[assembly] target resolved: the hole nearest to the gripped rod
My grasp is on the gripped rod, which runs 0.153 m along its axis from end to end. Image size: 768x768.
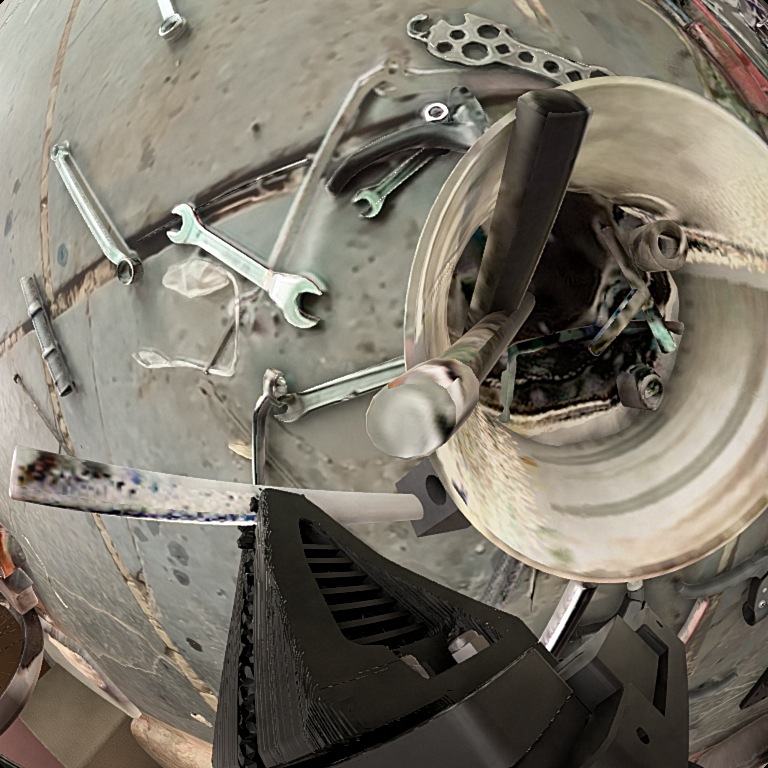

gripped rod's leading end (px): (416, 506)
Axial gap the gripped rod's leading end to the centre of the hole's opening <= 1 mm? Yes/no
no
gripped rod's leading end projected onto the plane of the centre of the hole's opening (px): (435, 504)
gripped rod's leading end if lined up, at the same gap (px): (416, 490)
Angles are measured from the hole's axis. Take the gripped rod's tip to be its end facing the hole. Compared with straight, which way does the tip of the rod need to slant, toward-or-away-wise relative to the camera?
Toward the camera
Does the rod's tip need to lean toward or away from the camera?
It needs to lean toward the camera.
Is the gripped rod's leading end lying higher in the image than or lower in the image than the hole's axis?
lower
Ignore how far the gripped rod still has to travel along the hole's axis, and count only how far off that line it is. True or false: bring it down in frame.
False
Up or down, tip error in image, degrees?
Down 2°
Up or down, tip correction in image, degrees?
Up 2°
